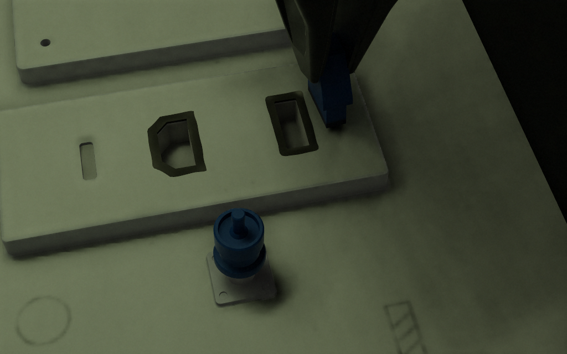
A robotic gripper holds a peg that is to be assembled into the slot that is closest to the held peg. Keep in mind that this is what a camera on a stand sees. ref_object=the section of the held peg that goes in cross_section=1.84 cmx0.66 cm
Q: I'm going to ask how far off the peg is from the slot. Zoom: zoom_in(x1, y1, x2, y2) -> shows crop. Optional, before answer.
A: zoom_in(250, 30, 420, 200)
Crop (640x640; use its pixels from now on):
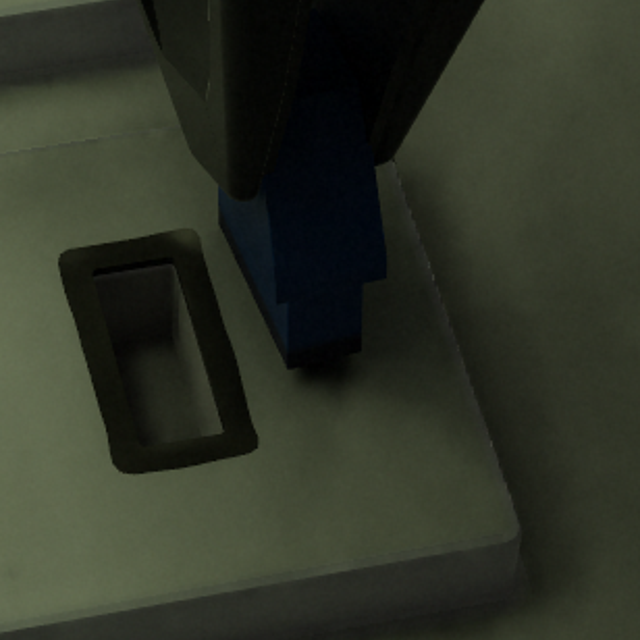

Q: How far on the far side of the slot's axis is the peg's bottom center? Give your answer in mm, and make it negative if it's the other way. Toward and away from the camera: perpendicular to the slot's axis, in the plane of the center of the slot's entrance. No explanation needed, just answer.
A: 6.7

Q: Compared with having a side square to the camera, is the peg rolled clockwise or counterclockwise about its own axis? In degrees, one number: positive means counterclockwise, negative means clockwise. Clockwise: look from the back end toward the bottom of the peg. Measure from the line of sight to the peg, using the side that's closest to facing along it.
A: 19.4

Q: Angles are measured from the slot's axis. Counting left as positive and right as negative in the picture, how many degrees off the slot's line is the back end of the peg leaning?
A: 2.8°

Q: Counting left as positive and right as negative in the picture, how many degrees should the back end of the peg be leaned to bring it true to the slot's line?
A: -2.8°

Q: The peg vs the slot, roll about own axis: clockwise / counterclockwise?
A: counterclockwise

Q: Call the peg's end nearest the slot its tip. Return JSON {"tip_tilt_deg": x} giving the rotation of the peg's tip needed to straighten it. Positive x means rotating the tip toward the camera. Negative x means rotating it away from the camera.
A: {"tip_tilt_deg": -5.4}

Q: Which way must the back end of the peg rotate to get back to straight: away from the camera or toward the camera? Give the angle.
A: Toward the camera, 5.4°

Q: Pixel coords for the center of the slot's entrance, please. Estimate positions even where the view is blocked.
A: (157, 349)

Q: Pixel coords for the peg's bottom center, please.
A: (288, 286)

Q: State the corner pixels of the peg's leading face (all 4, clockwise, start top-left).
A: (218, 223), (289, 205), (361, 351), (287, 370)

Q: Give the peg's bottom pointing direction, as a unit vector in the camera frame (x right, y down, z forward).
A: [0.03, 0.64, 0.77]

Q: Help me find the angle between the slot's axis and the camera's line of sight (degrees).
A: 37.8

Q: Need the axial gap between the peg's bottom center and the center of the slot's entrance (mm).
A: 1.2

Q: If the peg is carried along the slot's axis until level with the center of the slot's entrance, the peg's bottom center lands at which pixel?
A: (288, 295)

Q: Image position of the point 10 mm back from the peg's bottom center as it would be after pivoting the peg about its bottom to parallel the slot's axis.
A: (295, 210)

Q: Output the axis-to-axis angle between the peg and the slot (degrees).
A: 6.1
